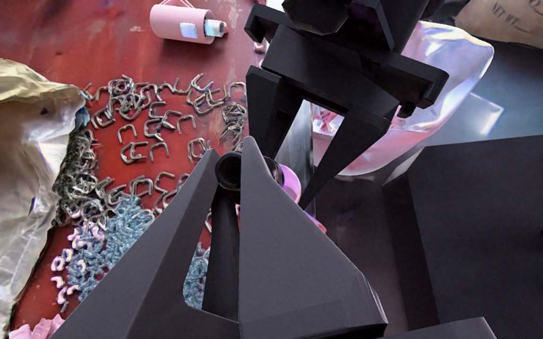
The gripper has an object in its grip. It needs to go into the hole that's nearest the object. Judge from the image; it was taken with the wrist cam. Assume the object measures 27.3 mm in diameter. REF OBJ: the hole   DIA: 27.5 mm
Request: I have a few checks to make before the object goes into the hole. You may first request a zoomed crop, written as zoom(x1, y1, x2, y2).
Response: zoom(200, 90, 320, 210)
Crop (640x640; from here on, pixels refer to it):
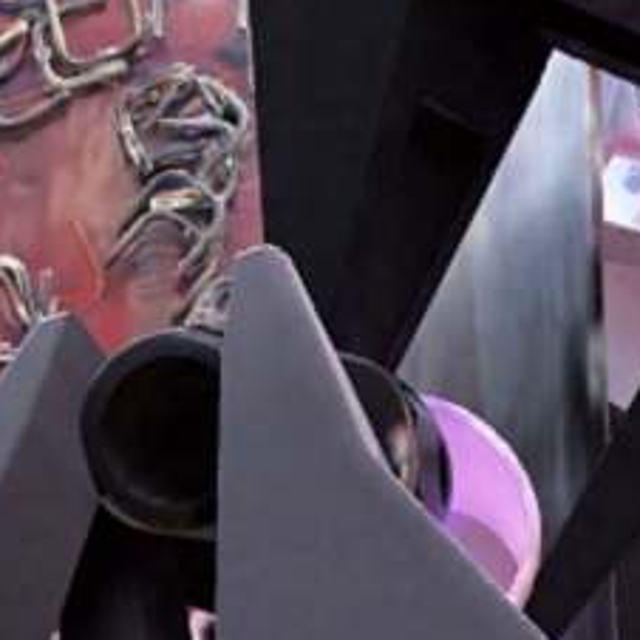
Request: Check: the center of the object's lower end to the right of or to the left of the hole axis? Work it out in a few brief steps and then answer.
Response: Leading end at [327, 485], hole at [396, 530]
Gap along the axis ≈ 4.0 mm
Pushed straight in, it lands at [332, 493]
Its miss has a component of 63.6 px left
Scale that way ≈ 9.07 px/mm
Offset = 63.6 / 9.07 = 7.0 mm
Answer: left
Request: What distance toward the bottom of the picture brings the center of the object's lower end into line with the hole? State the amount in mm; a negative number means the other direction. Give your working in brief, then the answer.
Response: Leading end at [327, 485], hole at [396, 530]
Gap along the axis ≈ 4.0 mm
Pushed straight in, it lands at [332, 493]
Its miss has a component of 38.5 px toward the top of the picture
Scale that way ≈ 8.97 px/mm
Offset = 38.5 / 8.97 = 4.3 mm
Answer: 4.3
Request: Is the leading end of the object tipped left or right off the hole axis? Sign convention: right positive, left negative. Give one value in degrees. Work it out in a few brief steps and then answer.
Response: Leading end at [327, 485]
50 mm back along its center line: [183, 434]
If it were straight, that would be at [227, 336]
The difference has a component of 42.1 px left
At about 13.66 px/mm, that's 42.1 / 13.66 = 3.1 mm
Its tail end leans asin(3.1 / 50) = 4° that way, so its leading end points right
Answer: 4
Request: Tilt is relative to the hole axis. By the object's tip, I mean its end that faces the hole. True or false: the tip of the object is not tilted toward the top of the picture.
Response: False
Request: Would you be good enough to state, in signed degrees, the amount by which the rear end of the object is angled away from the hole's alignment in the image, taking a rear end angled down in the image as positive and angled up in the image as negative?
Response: +8°
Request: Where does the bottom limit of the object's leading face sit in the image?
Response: [330, 614]
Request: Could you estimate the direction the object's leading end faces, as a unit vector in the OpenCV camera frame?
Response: [0.17, 0.12, 0.98]
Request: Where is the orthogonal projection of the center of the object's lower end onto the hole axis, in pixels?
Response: [392, 523]
